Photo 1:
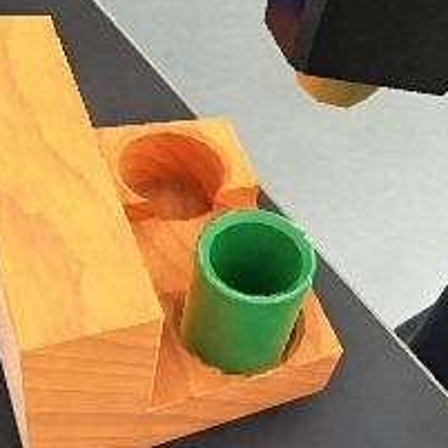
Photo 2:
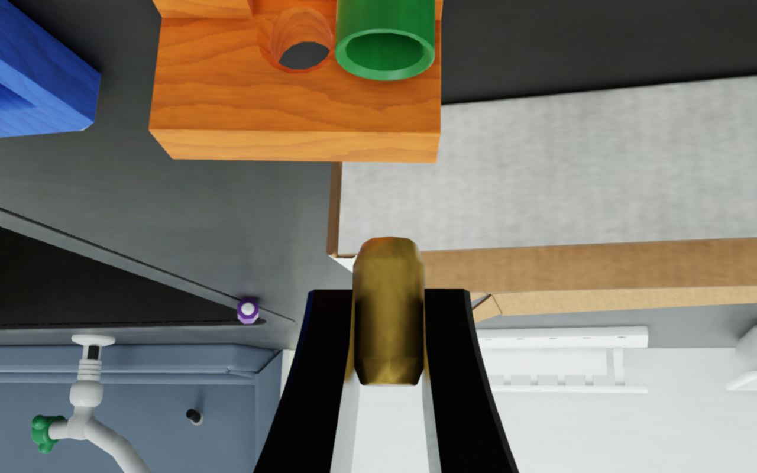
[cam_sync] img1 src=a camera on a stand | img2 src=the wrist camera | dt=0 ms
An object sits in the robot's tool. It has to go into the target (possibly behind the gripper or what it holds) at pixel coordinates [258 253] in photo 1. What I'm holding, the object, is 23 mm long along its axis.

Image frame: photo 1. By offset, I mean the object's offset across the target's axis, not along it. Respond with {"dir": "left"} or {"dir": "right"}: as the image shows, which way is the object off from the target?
{"dir": "right"}
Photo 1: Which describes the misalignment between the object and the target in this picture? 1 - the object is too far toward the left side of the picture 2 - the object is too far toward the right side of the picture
2
